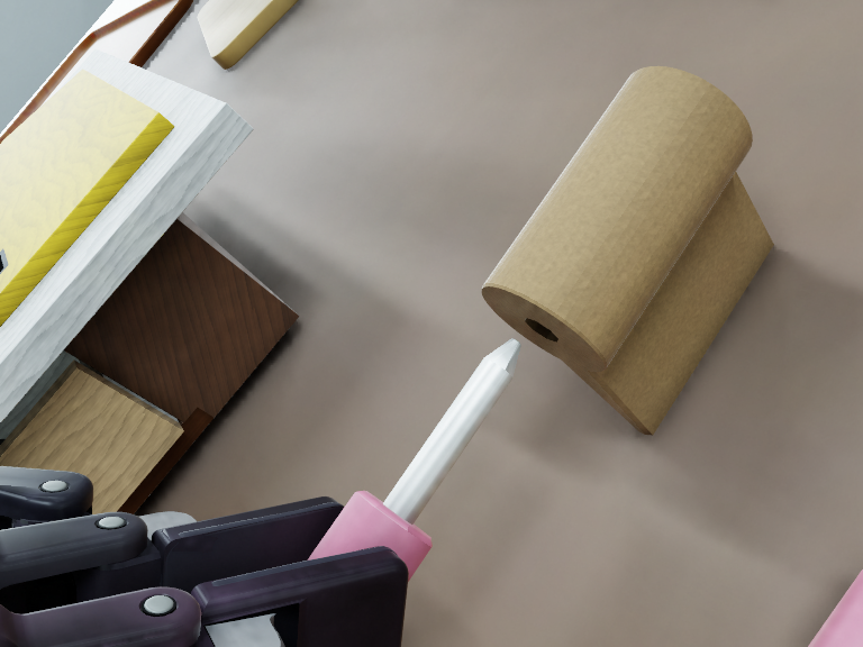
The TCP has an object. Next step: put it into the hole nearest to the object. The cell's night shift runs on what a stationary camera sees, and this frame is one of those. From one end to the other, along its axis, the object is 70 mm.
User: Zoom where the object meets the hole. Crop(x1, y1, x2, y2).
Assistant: crop(400, 230, 600, 430)
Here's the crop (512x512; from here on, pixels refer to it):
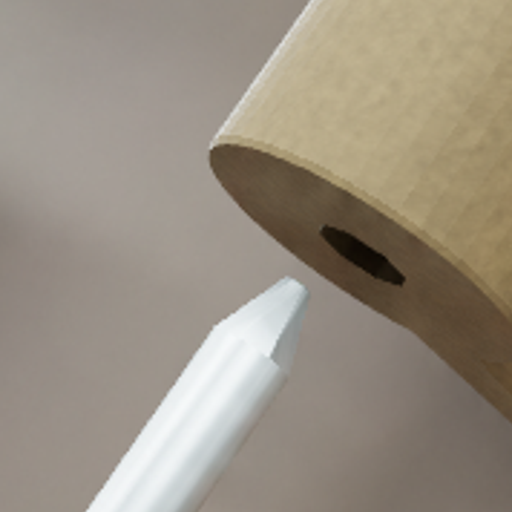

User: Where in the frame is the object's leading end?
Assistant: (299, 284)

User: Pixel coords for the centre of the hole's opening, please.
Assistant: (361, 255)

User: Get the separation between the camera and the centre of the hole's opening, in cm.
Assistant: 16.9 cm

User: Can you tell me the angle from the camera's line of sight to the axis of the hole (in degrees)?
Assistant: 77

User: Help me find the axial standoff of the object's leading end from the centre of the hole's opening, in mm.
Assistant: 4.9

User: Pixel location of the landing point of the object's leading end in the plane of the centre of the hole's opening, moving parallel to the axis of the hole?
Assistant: (332, 235)

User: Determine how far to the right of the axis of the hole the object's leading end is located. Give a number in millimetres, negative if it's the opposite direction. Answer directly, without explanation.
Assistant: -2.8

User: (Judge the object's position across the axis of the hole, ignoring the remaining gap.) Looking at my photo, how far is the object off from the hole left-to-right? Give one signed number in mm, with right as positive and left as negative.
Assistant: -2.8 mm

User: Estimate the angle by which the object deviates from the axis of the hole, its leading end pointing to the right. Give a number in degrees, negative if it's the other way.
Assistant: 0

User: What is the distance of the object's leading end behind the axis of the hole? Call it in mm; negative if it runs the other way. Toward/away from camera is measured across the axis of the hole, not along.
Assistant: -0.2
